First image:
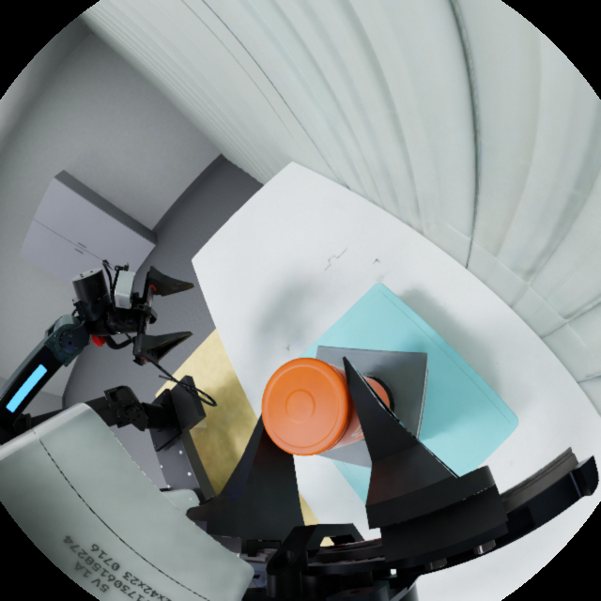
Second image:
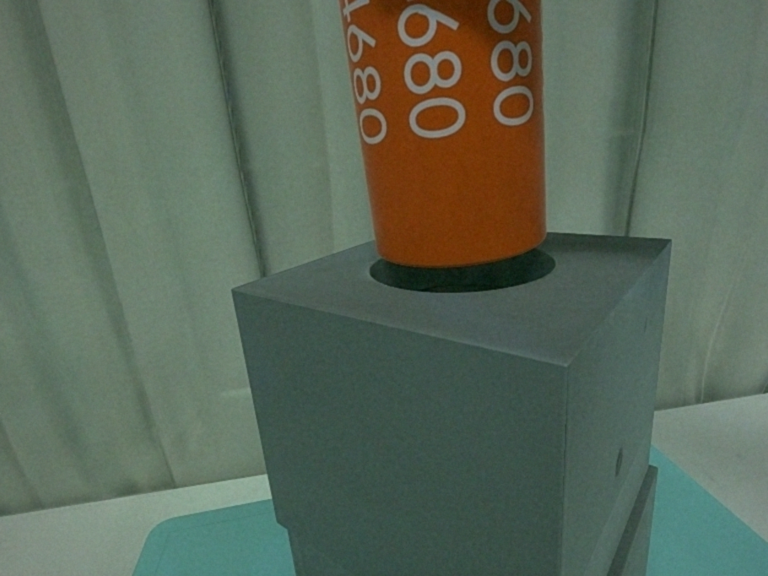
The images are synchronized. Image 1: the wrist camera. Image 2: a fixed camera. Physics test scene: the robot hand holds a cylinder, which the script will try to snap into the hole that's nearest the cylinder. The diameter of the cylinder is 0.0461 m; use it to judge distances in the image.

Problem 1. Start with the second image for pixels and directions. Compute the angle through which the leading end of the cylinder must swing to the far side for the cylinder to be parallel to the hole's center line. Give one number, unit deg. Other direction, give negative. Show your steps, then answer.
Leading end at (458, 240)
50 mm back along its center line: (441, 40)
If it were straight, that would be at (451, 40)
The difference has a component of 2.1 px to the near side
At about 0.73 px/mm, that's 2.1 / 0.73 = 2.9 mm
Its tail end leans asin(2.9 / 50) = 3° that way, so its leading end points to the far side
So: -3
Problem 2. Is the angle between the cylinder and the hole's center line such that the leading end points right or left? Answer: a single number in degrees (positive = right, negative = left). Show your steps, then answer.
Leading end at (458, 240)
50 mm back along its center line: (441, 40)
If it were straight, that would be at (451, 40)
The difference has a component of 9.7 px left
At about 4.18 px/mm, that's 9.7 / 4.18 = 2.3 mm
Its tail end leans asin(2.3 / 50) = 3° that way, so its leading end points right
So: 3
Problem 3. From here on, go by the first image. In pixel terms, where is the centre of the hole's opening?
(360, 407)
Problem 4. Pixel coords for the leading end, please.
(358, 407)
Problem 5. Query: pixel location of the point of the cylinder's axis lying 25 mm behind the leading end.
(345, 407)
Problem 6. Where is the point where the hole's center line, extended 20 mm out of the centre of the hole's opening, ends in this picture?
(353, 408)
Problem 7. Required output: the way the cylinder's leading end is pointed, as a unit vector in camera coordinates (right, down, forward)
[0.53, 0.38, 0.76]
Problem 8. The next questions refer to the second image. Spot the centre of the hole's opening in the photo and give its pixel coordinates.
(459, 263)
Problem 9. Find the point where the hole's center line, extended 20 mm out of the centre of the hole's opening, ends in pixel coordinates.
(456, 191)
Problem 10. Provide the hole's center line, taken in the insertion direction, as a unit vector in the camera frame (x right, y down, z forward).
[0.09, 0.95, 0.31]
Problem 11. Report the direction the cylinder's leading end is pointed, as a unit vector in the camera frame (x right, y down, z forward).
[0.14, 0.93, 0.35]
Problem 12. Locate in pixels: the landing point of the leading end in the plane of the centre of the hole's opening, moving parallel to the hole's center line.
(459, 262)
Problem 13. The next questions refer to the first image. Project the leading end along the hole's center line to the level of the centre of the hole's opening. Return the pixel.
(361, 407)
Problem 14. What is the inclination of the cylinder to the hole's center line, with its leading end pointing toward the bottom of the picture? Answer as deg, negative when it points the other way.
1
